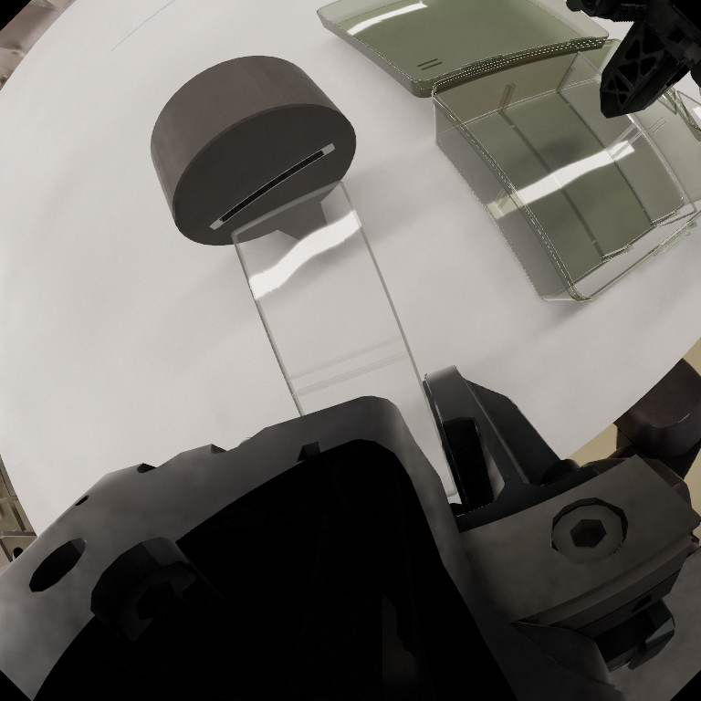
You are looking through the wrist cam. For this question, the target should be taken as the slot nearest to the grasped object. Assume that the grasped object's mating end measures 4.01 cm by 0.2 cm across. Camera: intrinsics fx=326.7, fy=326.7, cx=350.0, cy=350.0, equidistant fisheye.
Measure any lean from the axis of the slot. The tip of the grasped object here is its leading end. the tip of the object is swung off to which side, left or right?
right
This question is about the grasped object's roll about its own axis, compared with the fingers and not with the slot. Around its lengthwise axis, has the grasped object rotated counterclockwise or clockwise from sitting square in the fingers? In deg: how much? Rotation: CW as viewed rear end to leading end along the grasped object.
1.5° counterclockwise
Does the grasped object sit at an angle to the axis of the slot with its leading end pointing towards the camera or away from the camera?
towards
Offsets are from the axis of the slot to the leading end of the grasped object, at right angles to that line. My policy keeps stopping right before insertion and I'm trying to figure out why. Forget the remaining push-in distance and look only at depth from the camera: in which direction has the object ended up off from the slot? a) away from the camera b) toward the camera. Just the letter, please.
b
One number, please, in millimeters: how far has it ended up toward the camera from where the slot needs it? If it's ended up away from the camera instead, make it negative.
+1.7 mm
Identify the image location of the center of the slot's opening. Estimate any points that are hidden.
[270, 185]
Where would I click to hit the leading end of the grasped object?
[284, 205]
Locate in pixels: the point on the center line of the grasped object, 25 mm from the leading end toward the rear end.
[311, 276]
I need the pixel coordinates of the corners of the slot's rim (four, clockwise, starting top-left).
[218, 219], [321, 149], [324, 154], [223, 222]
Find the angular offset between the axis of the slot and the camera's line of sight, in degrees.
55.6
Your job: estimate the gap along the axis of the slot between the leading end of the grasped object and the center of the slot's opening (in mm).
11.1
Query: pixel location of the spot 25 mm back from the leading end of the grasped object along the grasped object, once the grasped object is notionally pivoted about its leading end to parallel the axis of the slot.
[321, 268]
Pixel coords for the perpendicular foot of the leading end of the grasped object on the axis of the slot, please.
[284, 209]
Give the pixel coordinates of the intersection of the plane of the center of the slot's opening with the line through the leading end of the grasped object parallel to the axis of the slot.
[270, 182]
